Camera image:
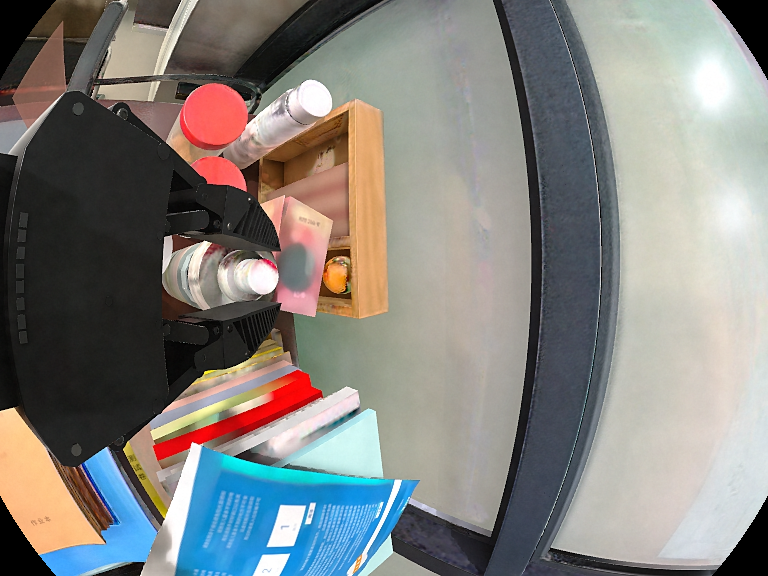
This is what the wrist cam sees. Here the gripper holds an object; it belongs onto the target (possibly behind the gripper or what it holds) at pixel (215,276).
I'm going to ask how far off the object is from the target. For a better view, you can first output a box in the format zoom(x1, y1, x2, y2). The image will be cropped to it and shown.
zoom(150, 200, 310, 360)
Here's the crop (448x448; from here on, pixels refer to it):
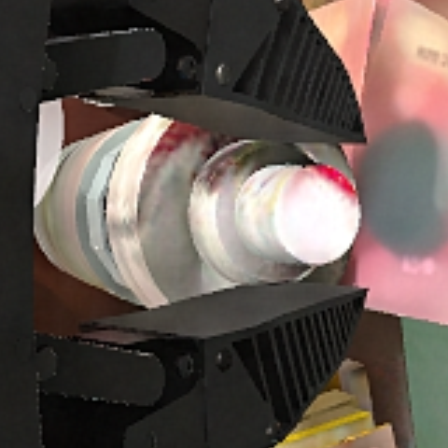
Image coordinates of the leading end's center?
(218, 212)
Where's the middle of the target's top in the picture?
(184, 212)
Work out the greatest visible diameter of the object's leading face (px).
241 px
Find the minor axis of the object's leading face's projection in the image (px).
213 px
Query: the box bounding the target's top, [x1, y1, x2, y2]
[98, 121, 264, 304]
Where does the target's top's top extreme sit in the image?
(189, 121)
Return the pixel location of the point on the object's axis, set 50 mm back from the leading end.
(307, 214)
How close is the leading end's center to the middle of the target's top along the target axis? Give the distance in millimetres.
Unclear from this far: probably 24 to 51 mm. A closer look would settle it.
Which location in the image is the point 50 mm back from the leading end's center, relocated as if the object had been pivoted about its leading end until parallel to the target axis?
(300, 214)
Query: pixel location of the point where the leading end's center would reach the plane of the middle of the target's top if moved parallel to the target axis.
(173, 210)
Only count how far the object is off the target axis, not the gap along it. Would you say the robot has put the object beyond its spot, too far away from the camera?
No
